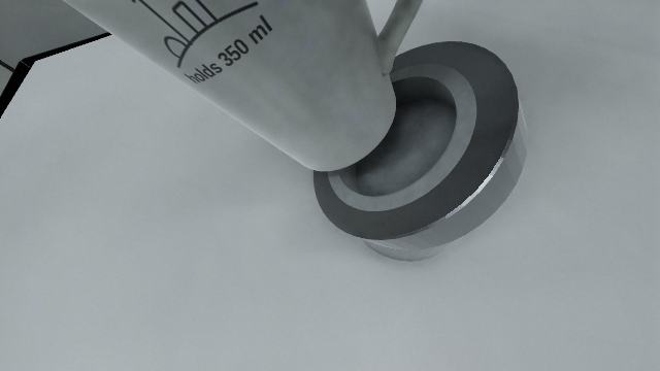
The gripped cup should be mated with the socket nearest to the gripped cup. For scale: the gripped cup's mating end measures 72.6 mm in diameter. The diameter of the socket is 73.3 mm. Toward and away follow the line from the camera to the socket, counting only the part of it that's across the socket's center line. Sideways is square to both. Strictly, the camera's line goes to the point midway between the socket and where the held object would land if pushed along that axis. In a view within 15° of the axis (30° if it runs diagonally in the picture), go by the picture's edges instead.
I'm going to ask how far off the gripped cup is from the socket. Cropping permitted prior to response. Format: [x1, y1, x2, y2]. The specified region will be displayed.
[180, 0, 540, 360]
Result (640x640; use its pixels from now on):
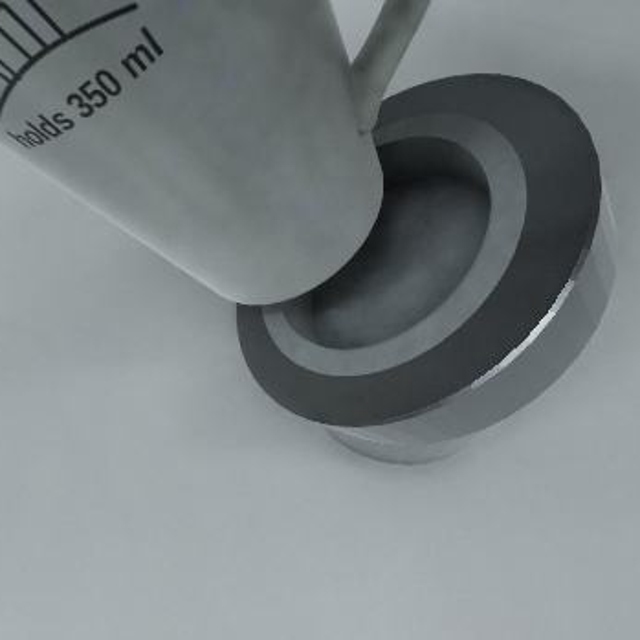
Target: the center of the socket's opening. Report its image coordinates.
(364, 239)
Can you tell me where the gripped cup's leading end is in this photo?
(283, 216)
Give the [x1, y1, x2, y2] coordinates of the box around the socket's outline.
[276, 137, 490, 349]
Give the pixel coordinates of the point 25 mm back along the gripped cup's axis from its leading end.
(244, 165)
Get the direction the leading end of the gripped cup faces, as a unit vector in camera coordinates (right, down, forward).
[0.50, 0.40, 0.77]
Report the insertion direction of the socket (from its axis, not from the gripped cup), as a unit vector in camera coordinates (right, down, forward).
[0.67, 0.35, 0.65]
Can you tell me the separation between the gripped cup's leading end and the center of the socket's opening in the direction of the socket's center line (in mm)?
12.1 mm
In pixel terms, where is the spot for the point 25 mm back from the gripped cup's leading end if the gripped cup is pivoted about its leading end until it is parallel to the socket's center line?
(230, 173)
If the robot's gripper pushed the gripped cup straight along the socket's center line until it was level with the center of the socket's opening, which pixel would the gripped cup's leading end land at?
(304, 233)
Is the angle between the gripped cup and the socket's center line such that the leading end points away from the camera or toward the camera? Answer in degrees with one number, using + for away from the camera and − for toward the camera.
7
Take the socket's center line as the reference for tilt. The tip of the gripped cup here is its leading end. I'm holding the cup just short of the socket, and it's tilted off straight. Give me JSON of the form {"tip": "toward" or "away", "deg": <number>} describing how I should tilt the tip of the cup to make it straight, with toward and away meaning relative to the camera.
{"tip": "toward", "deg": 7}
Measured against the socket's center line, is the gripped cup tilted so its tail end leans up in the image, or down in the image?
up
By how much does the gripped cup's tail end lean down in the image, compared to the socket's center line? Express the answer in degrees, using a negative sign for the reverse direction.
-10
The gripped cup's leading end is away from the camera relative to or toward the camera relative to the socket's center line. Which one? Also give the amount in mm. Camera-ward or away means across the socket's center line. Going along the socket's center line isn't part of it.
away, 25.2 mm
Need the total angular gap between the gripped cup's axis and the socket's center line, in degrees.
13°
